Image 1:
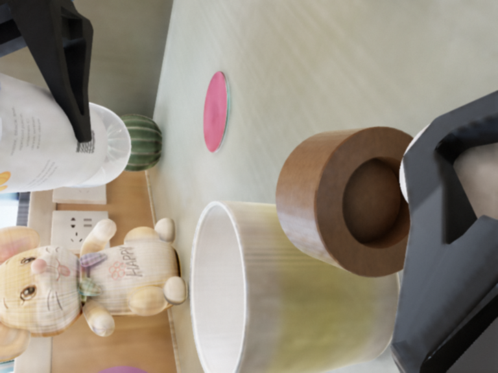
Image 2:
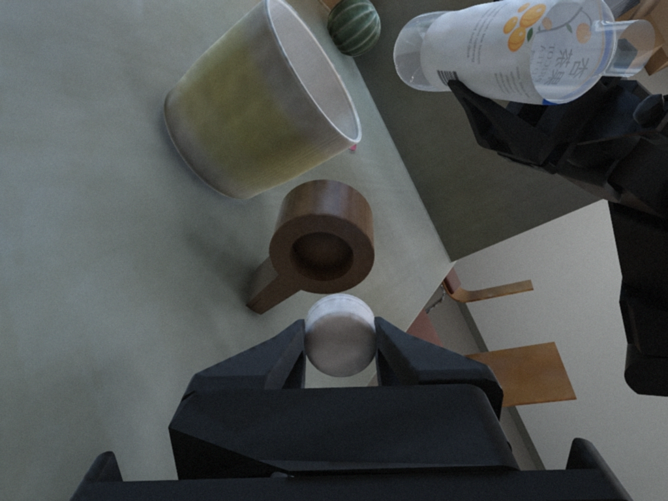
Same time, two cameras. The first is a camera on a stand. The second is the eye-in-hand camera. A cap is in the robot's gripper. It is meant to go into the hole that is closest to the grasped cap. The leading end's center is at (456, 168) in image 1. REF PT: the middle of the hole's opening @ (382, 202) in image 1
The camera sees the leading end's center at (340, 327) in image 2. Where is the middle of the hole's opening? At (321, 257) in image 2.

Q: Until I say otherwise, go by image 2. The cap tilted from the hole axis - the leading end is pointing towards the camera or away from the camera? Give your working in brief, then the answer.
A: If it were straight, the cap would be seen about 50° from end-on
It's seen about 25° from end-on
Its back end leans 50 - 25 = 25° towards the camera, so its leading end points away from the camera
Answer: Away
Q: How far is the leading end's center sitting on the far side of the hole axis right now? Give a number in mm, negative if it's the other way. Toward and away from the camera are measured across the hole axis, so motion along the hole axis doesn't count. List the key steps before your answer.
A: Image 2: leading end at (340, 327), hole at (321, 257)
Image 1: leading end at (456, 168), hole at (382, 202)
Let g be the gap along the axis, d the offset away from image 2's camera, and s the offset to the right in image 2
s ≈ 11.3 mm
In image 2 it looks 29.5 mm out along the axis: 0.65 g + 0.76 d - 0.03 s = 29.5
In image 1 it looks -12.1 mm across the axis (down is positive): -0.84 d - 0.54 s = -12.1
Solving: g = 37.6 mm, d = 7.1 mm
Answer: 7.1
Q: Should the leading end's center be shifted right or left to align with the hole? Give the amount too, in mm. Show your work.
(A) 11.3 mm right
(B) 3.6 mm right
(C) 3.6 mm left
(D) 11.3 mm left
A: Leading end at (340, 327), hole at (321, 257)
Gap along the axis ≈ 37.2 mm
Pushed straight in, it lands at (342, 270)
Its miss has a component of 22.3 px right
Scale that way ≈ 1.98 px/mm
Offset = 22.3 / 1.98 = 11.3 mm
Answer: D
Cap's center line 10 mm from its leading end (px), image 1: (474, 182)
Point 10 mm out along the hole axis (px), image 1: (401, 205)
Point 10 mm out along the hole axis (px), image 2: (319, 271)
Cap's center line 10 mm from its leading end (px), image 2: (340, 337)
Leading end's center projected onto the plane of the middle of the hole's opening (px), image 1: (373, 165)
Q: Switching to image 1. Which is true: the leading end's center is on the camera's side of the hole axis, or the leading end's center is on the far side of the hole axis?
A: Camera's side
